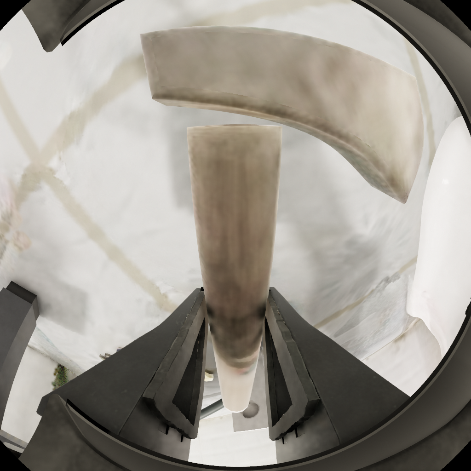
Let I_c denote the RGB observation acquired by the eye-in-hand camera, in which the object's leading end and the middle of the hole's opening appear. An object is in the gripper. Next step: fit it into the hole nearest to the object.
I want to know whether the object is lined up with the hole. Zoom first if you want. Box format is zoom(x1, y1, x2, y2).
zoom(180, 360, 290, 470)
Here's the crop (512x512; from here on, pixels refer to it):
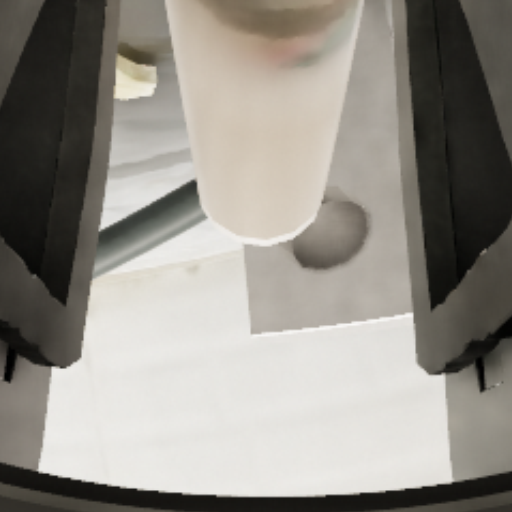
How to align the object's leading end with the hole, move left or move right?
Left
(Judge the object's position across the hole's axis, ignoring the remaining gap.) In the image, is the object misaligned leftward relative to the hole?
No
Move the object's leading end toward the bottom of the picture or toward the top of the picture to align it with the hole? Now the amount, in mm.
7.1 mm up
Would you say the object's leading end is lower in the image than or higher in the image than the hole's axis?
Lower
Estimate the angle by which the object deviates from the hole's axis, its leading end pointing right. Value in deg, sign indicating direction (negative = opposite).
-12
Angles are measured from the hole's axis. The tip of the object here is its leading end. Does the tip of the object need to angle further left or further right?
Further right
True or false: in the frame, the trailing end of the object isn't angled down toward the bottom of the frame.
True
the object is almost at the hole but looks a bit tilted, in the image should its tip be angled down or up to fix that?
its tip should be angled up.
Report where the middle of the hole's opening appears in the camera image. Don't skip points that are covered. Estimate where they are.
(320, 227)
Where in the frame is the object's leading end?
(261, 191)
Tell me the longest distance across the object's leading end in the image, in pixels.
123
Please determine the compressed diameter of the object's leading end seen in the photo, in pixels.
106
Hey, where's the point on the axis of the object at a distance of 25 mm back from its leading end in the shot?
(258, 159)
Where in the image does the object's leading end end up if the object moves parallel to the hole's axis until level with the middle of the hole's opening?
(333, 248)
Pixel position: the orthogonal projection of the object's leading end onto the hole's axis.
(246, 162)
